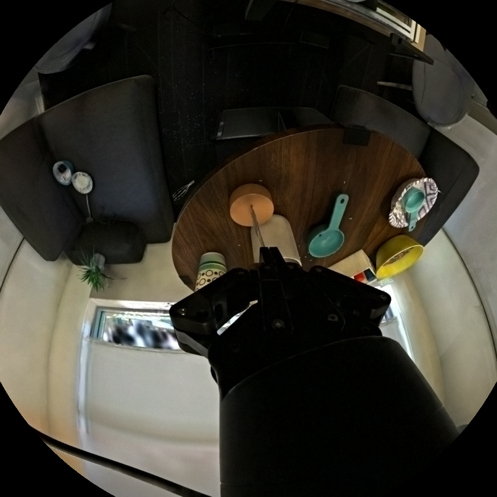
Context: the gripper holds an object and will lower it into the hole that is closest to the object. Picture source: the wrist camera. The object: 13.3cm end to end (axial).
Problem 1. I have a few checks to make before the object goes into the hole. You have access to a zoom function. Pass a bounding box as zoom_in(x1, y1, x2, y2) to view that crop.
zoom_in(180, 170, 330, 320)
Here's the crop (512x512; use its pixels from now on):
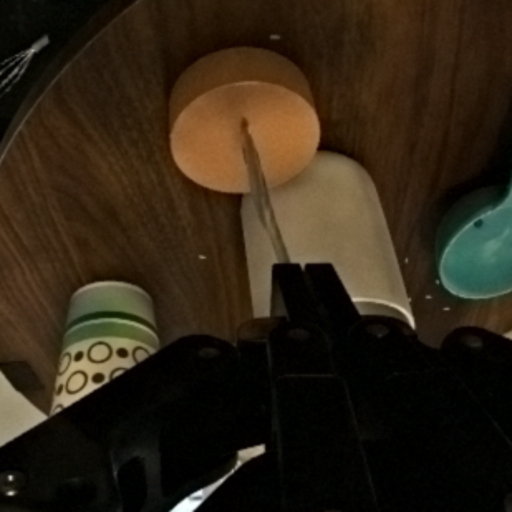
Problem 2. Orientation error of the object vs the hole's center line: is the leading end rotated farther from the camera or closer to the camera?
farther
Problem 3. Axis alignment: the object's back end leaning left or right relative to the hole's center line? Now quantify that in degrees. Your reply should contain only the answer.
right, 4°
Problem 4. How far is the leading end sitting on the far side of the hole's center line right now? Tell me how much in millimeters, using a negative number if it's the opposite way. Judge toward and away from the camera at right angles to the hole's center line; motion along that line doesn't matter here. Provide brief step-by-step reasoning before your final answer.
Leading end at [249, 161], hole at [245, 142]
Gap along the axis ≈ 35.9 mm
Pushed straight in, it lands at [241, 106]
Its miss has a component of 36.3 px closer to the camera
Scale that way ≈ 1.61 px/mm
Offset = 36.3 / 1.61 = 22.5 mm
So: -22.5
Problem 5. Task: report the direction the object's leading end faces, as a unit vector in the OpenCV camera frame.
[-0.09, -0.48, 0.87]
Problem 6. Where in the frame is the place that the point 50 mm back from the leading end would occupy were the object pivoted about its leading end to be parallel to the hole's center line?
[263, 256]
